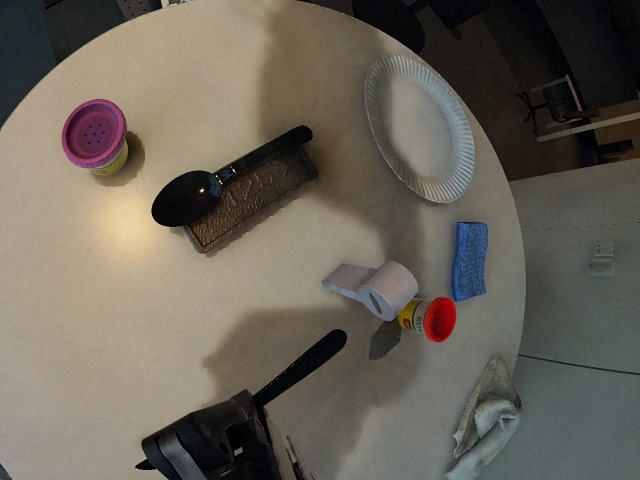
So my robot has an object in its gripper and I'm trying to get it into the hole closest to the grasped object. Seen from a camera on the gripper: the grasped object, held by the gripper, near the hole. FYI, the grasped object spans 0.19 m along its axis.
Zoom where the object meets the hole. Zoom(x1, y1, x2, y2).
zoom(270, 240, 430, 400)
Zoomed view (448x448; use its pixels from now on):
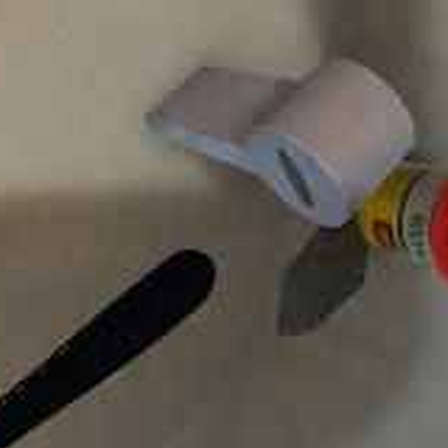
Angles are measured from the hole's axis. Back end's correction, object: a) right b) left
a
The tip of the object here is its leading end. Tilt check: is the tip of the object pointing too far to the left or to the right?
right
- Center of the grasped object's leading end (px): [211, 260]
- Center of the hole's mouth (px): [295, 178]
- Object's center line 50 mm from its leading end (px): [60, 380]
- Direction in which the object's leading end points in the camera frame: [0.77, -0.52, 0.38]
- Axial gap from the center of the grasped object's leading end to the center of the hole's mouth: 35 mm
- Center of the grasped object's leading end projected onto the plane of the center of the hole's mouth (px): [298, 174]
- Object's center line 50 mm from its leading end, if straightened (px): [70, 391]
